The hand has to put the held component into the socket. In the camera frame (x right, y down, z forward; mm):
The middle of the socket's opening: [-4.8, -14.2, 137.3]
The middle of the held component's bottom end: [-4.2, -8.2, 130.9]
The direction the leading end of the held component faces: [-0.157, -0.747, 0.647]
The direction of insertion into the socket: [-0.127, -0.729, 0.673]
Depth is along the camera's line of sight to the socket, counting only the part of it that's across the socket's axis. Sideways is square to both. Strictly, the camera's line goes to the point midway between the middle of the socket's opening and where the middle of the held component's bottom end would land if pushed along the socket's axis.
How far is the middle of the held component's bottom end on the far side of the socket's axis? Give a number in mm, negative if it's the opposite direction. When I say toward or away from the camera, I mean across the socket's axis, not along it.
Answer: -0.7

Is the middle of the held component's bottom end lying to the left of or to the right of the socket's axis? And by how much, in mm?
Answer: 0.5 mm left

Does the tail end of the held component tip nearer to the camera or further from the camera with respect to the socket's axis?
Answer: Further

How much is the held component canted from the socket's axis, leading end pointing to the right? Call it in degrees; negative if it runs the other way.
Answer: -2
